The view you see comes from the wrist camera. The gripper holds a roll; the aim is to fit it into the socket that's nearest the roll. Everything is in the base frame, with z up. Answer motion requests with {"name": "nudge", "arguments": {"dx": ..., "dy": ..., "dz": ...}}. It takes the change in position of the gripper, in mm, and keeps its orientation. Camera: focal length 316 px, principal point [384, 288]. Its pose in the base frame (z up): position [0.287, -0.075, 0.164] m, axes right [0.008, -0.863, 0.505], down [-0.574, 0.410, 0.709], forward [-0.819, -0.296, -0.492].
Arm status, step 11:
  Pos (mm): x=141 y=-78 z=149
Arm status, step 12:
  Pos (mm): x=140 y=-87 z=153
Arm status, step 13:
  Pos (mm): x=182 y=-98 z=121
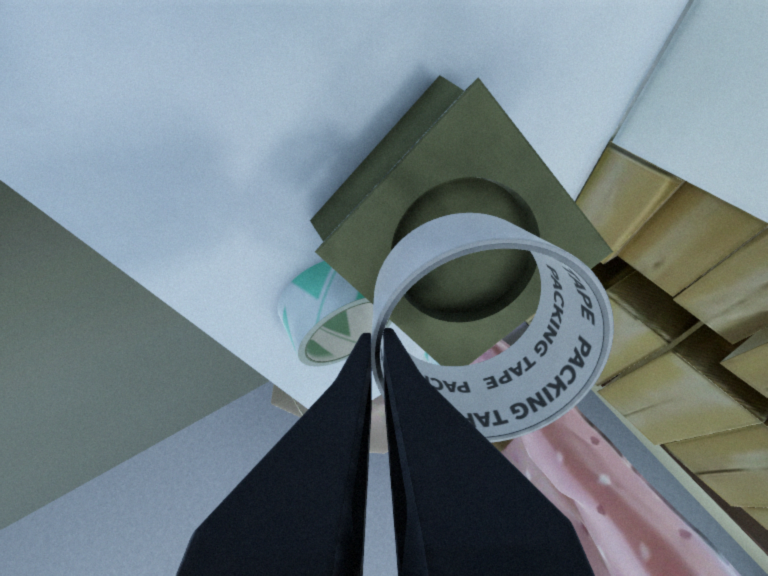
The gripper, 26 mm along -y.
{"name": "nudge", "arguments": {"dx": 0, "dy": -26, "dz": 0}}
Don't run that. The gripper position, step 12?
x=140 y=-87 z=153
